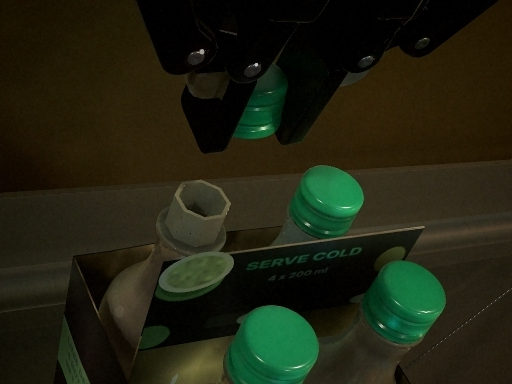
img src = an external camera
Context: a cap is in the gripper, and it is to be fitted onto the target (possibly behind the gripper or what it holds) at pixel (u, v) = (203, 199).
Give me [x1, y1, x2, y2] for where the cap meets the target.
[110, 40, 330, 260]
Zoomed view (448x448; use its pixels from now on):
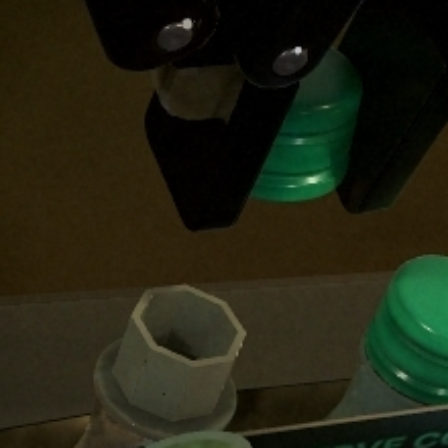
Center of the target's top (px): (189,324)
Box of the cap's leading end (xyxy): [188, 118, 345, 204]
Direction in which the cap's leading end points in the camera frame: [-0.18, 0.79, 0.58]
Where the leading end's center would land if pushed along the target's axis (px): (206,316)
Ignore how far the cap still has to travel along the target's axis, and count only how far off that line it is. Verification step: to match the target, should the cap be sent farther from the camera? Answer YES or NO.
NO
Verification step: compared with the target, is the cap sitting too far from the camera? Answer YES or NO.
YES
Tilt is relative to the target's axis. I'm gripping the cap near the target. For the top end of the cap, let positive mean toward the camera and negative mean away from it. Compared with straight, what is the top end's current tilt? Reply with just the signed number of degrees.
-4.0
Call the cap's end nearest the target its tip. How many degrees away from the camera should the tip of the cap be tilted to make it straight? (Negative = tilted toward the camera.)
4.0°
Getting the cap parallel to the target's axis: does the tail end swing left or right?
Right
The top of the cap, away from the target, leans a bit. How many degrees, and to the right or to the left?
8.7° to the left
